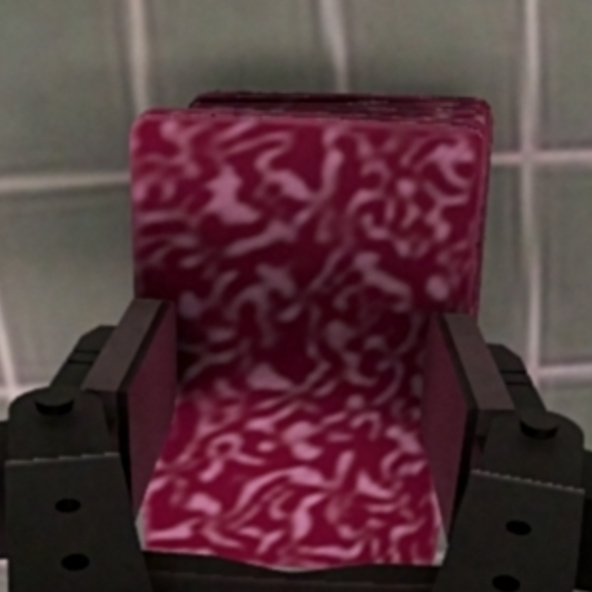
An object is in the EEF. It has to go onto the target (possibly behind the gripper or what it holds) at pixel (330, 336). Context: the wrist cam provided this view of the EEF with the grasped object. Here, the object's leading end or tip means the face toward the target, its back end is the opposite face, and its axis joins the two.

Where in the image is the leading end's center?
(301, 363)

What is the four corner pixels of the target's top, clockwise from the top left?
(179, 107), (493, 115), (451, 524), (190, 518)

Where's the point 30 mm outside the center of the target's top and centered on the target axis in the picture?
(334, 409)

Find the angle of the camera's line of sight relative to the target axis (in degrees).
24

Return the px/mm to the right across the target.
5.1

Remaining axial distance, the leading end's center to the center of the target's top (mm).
19.1 mm

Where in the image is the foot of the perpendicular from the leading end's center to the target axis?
(332, 380)

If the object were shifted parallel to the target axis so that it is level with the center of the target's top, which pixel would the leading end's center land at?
(301, 321)

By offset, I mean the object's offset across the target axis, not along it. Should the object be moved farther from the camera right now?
Yes

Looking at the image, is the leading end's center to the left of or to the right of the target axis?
left

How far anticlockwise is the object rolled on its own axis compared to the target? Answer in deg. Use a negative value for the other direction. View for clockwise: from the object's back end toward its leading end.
-1

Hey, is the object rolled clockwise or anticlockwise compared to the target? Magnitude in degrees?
1 deg clockwise
